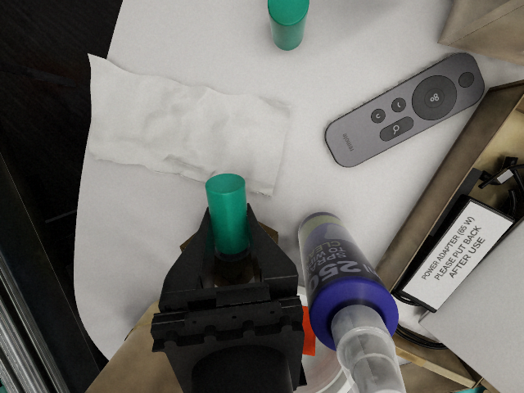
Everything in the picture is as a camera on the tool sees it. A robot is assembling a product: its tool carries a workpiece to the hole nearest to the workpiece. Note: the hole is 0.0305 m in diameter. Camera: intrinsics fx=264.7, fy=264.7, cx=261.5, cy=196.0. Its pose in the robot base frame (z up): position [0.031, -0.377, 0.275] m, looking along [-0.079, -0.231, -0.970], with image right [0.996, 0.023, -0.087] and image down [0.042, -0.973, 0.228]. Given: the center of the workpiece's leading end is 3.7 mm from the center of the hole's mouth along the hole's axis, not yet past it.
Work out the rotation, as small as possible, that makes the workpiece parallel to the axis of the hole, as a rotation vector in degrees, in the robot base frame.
[8, 1, -1]

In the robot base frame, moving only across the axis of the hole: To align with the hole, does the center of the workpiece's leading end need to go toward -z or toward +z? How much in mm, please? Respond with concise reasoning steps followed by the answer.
Move to the right ≈ -0.1 mm, along [0.96, 0.14, -0.25]
Move away from the viewer ≈ 0.4 mm, along [-0.29, 0.46, -0.84]
z: -0.1 × -0.25 + 0.4 × -0.84 = -0.3 mm
=> -z, 0.3 mm

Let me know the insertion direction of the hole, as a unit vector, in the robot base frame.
[0.00, -0.88, -0.48]

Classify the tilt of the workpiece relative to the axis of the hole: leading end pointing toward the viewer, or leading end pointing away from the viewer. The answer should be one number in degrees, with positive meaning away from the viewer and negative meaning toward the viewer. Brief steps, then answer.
Leading end at (232, 242)
50 mm back along its center line: (226, 193)
If it were straight, that would be at (225, 199)
The difference has a component of 6.3 px away from the viewer
At about 0.89 px/mm, that's 6.3 / 0.89 = 7.1 mm
Its rear end leans asin(7.1 / 50) = 8° that way, so its leading end points toward the viewer
=> -8

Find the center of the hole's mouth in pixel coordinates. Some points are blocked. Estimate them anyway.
(232, 244)

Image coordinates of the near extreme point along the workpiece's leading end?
(234, 254)

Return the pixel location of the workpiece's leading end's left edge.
(214, 245)

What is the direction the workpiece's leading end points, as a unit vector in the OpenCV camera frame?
[0.03, 0.83, 0.56]

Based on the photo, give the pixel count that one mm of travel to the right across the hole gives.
1.2

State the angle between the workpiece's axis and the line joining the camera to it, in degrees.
47°

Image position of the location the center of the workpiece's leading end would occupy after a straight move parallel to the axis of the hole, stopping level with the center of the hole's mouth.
(232, 244)

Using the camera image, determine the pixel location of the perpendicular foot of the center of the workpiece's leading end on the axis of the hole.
(232, 241)

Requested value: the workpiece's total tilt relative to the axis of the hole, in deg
8°
